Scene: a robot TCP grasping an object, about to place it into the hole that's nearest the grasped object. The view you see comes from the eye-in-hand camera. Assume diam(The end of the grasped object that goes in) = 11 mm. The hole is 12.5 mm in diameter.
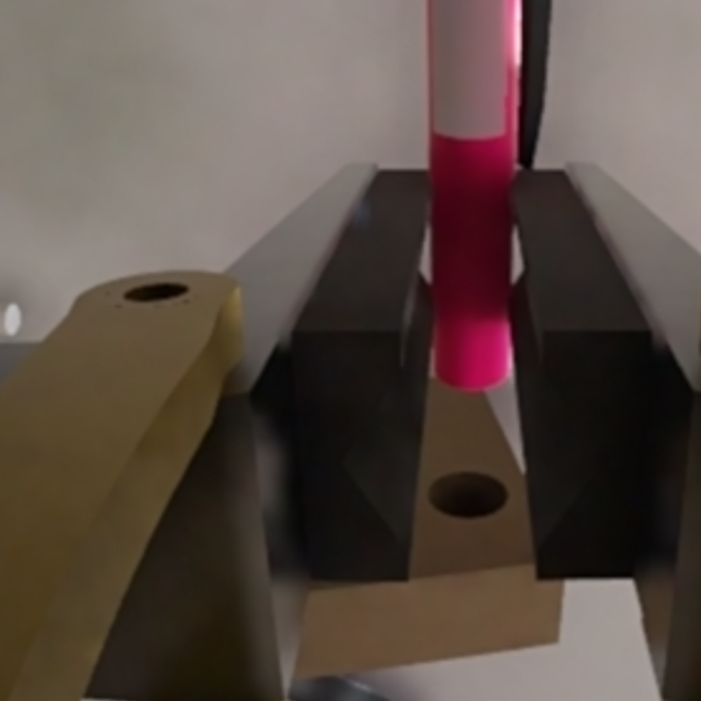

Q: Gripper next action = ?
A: Swing the object's rear end 7° away from the camera, pivoting on its leading end. Then slide it straight in.
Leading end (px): (471, 367)
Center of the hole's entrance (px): (467, 494)
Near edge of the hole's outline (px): (467, 518)
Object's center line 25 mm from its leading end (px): (471, 208)
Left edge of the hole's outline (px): (426, 493)
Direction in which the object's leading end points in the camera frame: [-0.01, 0.81, 0.59]
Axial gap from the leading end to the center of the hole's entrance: 22.3 mm
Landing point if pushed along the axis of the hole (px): (468, 495)
